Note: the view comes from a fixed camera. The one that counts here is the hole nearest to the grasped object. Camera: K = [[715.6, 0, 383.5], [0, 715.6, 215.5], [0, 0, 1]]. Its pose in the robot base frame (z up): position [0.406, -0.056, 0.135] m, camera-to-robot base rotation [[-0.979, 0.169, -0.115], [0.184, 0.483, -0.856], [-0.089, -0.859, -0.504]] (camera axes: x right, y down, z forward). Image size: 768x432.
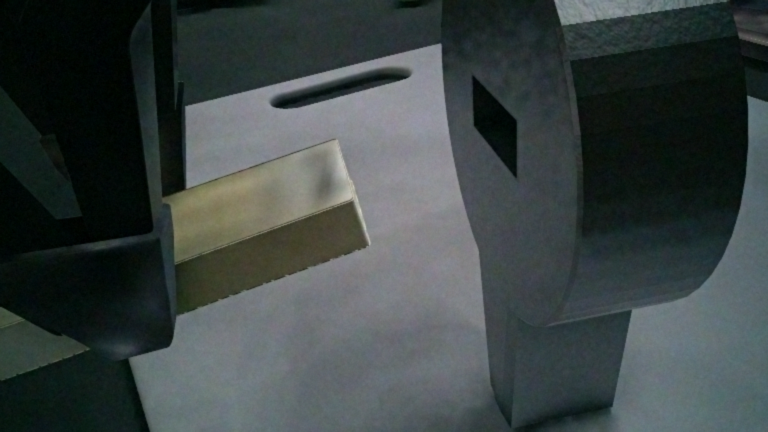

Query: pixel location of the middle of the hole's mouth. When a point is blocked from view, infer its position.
x=493, y=123
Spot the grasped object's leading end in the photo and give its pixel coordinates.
x=353, y=188
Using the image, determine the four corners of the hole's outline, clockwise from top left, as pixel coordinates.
x=472, y=74, x=516, y=120, x=516, y=179, x=473, y=125
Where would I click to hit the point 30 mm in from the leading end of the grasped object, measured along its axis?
x=195, y=243
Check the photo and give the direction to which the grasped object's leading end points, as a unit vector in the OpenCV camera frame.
[0.94, -0.33, 0.00]
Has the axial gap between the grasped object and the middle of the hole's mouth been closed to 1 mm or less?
No
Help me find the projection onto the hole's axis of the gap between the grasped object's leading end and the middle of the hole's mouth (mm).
28.1 mm
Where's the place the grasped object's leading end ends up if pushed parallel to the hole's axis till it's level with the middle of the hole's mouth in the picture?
x=504, y=163
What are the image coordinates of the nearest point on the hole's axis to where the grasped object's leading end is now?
x=345, y=147
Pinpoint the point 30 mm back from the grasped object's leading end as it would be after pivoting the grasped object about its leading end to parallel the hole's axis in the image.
x=184, y=216
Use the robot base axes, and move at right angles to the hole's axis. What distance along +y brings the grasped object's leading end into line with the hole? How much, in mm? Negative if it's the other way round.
-6.3
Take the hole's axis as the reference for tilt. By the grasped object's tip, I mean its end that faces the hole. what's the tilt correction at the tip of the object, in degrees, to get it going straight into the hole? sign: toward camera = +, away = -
-6°
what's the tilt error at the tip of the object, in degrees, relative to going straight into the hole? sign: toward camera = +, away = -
+6°
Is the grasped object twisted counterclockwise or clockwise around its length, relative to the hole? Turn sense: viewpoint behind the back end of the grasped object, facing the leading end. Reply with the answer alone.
Clockwise
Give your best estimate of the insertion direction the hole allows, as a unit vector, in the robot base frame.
[-1.00, 0.00, 0.00]
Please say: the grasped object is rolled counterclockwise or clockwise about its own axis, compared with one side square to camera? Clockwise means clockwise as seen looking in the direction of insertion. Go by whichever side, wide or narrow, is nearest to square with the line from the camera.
Clockwise
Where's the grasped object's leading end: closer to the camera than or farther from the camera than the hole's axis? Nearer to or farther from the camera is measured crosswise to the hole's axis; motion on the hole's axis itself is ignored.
Closer
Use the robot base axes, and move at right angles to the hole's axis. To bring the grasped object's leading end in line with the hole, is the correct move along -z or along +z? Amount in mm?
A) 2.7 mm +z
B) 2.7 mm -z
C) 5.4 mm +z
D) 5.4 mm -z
C
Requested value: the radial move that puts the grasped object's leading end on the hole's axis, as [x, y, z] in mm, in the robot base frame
[0.0, -6.3, 5.4]
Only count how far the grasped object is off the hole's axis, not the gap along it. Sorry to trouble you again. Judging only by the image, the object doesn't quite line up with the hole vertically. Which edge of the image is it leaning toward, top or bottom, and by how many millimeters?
Bottom, 7.6 mm
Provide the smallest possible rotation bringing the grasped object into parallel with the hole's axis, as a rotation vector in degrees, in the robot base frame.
[0, -11, 1]
